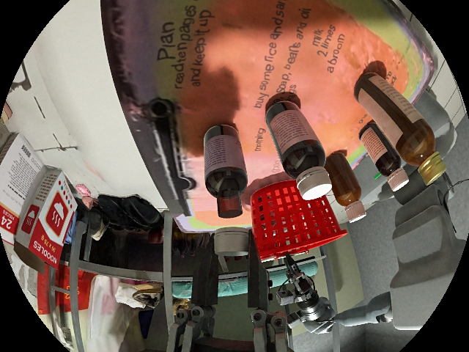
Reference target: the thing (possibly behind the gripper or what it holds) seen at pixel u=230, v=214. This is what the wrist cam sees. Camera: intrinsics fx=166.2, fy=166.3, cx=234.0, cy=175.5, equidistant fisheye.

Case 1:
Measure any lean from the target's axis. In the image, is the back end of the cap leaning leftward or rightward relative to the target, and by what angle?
Leftward, 6.6°

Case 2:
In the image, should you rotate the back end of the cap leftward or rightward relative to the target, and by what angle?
Rightward, 6.6°

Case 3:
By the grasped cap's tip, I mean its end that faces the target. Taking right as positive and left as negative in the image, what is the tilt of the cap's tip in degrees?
6.6°
